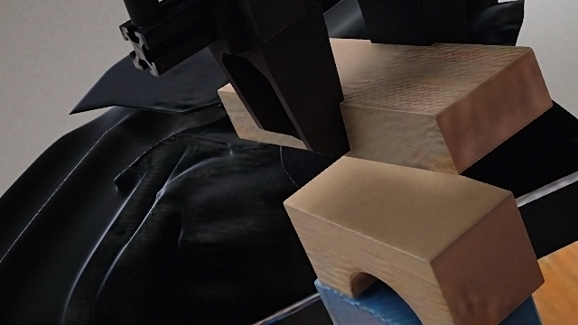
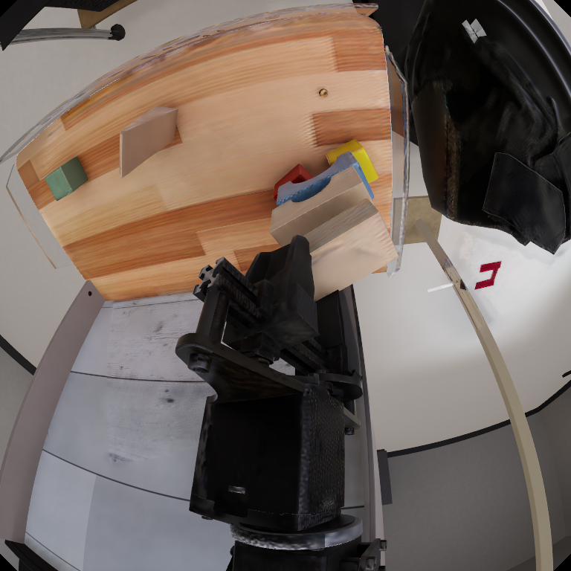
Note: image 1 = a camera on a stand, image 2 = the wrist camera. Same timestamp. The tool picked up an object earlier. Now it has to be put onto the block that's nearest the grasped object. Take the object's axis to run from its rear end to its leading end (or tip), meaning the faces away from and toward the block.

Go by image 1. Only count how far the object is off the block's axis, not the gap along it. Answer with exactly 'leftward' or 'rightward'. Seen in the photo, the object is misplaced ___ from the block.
rightward
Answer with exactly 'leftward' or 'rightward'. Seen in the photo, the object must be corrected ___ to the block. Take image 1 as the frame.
leftward
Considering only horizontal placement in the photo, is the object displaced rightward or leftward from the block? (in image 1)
It's displaced rightward.
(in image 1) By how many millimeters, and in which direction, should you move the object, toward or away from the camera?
16.6 mm away from the camera
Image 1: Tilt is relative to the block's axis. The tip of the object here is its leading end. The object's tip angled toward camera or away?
toward
